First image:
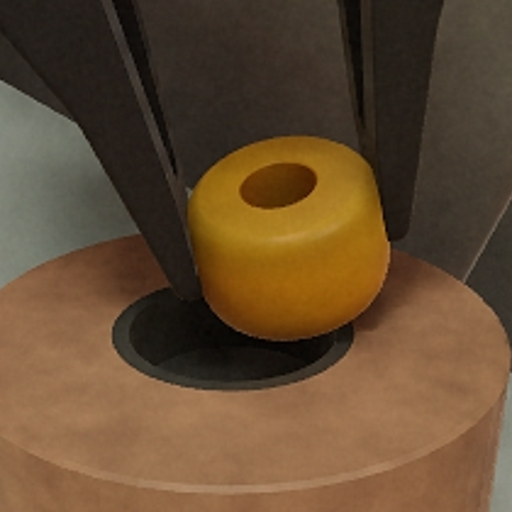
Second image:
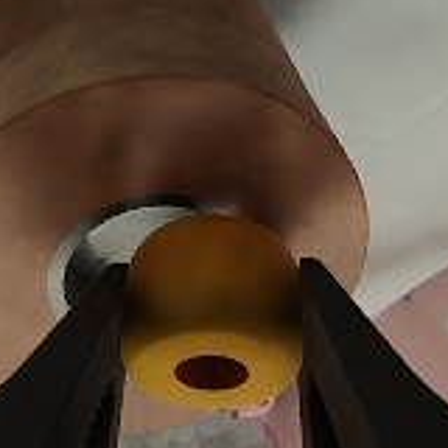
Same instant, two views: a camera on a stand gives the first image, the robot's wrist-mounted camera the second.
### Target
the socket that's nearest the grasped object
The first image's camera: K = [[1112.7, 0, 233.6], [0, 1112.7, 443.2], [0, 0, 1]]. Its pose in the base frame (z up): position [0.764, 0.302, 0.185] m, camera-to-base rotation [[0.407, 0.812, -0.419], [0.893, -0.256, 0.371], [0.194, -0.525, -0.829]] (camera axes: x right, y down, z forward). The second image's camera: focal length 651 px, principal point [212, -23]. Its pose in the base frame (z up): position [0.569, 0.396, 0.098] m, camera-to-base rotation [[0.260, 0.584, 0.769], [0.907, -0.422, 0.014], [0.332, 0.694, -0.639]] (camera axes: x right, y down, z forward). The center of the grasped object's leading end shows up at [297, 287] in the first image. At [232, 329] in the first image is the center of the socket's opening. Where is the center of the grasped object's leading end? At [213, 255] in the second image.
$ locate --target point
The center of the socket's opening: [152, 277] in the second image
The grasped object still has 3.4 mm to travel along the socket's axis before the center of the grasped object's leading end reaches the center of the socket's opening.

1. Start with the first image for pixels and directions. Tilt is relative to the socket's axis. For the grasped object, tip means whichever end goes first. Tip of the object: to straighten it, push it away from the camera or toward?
Toward

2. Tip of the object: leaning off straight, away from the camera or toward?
Away

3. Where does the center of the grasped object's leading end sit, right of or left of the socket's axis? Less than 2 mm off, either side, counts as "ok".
Right

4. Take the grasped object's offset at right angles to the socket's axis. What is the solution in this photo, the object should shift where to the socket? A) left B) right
A

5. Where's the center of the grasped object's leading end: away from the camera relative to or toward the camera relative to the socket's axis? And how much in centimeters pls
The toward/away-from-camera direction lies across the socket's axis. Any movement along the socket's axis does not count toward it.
0.72 cm away

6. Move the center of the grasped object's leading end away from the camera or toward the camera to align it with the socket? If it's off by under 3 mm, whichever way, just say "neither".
Toward
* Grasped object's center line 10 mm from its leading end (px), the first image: [287, 233]
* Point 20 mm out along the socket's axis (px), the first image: [231, 198]
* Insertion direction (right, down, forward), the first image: [0.01, 0.83, 0.55]
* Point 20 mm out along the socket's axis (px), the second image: [165, 385]
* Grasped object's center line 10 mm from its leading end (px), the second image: [212, 315]
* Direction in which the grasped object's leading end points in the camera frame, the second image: [0.02, -0.57, 0.82]
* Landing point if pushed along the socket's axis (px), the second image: [210, 241]
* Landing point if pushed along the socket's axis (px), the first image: [297, 307]
